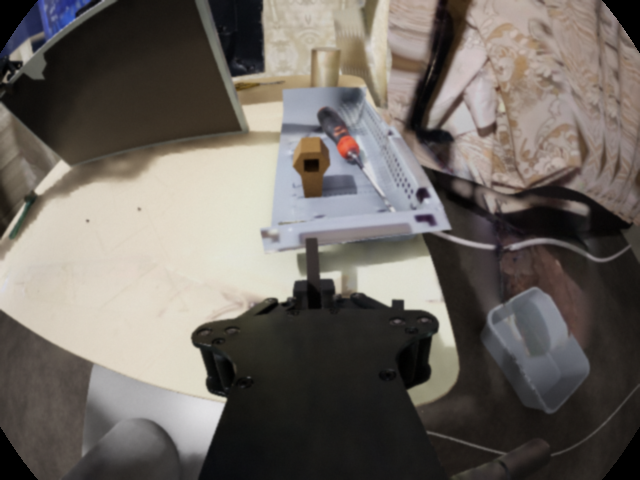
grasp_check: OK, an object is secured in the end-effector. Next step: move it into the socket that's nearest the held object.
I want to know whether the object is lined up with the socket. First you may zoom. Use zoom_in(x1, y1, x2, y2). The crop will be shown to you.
zoom_in(210, 140, 400, 330)
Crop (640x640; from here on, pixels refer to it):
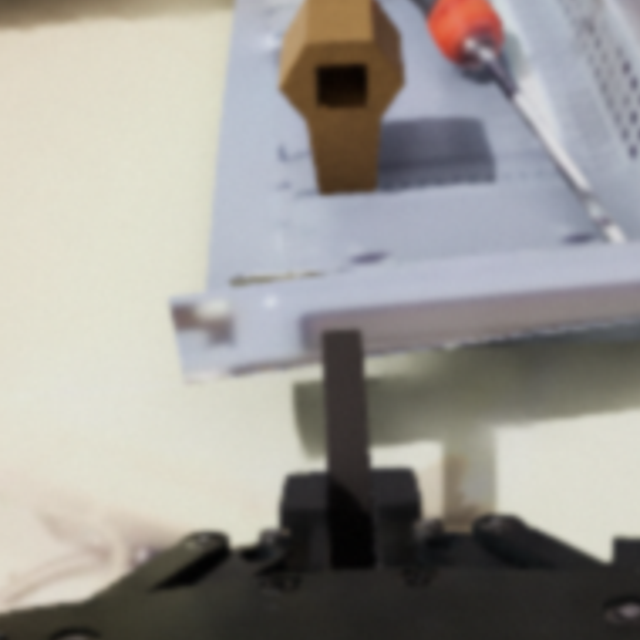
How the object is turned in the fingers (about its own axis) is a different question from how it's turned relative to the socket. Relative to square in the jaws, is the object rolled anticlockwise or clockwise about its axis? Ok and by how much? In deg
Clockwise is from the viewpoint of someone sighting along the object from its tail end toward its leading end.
Can't tell exactly from this view: somewhere between 12 deg clockwise and 17 deg anticlockwise. I'd look again from closer, or from another side.
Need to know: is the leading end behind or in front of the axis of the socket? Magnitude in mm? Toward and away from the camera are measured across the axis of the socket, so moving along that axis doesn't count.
Behind, 4.1 mm
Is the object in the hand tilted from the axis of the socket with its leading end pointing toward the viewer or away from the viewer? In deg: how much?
Toward, 9 deg
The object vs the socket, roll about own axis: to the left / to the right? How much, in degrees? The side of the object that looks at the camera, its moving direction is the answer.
Unclear from this view: somewhere between 15 deg left and 14 deg right. I'd look again from closer, or from another side.
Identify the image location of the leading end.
[342, 340]
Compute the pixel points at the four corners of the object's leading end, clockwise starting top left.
[321, 330], [361, 328], [363, 350], [324, 352]
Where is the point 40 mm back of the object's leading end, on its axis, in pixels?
[350, 537]
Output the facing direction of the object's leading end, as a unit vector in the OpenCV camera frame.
[-0.05, -0.87, 0.50]
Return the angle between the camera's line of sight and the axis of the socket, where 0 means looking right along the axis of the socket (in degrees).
34 deg
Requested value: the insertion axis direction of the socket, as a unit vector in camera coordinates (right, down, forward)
[-0.03, -0.78, 0.63]
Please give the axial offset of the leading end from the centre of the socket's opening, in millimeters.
81.0 mm
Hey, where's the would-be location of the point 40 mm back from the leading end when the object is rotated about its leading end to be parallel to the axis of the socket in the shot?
[345, 524]
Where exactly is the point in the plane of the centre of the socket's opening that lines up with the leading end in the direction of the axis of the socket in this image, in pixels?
[340, 99]
